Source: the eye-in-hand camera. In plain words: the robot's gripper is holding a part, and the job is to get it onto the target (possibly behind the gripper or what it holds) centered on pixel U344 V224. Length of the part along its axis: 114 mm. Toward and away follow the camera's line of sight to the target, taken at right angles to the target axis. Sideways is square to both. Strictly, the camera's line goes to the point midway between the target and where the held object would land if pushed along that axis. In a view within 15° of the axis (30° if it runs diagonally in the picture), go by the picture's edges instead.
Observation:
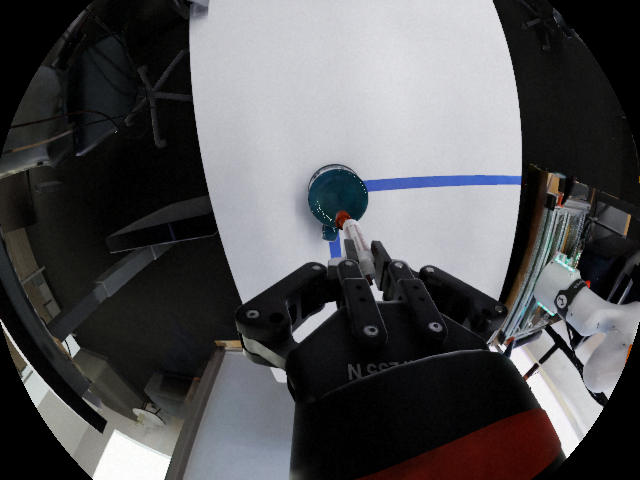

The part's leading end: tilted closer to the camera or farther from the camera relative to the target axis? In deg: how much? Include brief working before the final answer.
If it were straight, the part would be seen about 20° from end-on
It's seen about 19° from end-on
Its tail end leans 20 - 19 = 1° closer to the camera, so its leading end points farther from the camera
Final answer: 1° farther
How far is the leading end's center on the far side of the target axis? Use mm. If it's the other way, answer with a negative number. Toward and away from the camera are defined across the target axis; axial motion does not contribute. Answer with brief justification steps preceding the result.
Leading end at [350, 227], target at [344, 224]
Gap along the axis ≈ 1.7 mm
Pushed straight on, it lands at [350, 226]
Its miss has a component of 4.4 px farther from the camera
Scale that way ≈ 0.88 px/mm
Offset = 4.4 / 0.88 = 5.0 mm
Final answer: 5.0
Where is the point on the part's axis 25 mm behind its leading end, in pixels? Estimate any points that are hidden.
[353, 235]
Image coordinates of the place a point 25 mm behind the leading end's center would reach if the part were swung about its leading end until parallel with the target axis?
[354, 235]
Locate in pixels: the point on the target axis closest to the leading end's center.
[344, 224]
